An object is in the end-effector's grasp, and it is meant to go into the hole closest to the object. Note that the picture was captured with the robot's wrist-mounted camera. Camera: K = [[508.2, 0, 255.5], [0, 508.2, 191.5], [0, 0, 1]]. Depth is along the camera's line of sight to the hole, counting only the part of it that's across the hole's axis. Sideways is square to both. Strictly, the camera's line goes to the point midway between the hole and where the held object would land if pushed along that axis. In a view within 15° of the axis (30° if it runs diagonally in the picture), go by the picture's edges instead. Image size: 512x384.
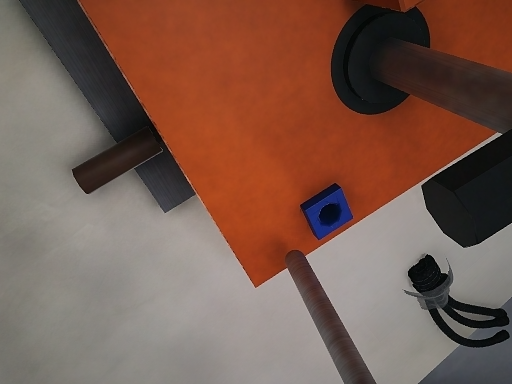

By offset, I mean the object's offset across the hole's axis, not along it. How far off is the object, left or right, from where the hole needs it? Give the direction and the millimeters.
21.3 mm left

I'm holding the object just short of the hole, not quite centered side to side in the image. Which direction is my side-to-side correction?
Rightward.

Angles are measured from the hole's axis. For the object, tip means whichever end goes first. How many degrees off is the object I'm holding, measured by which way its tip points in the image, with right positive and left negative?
7°

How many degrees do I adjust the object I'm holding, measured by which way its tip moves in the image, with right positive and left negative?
-7°

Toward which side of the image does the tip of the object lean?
Right
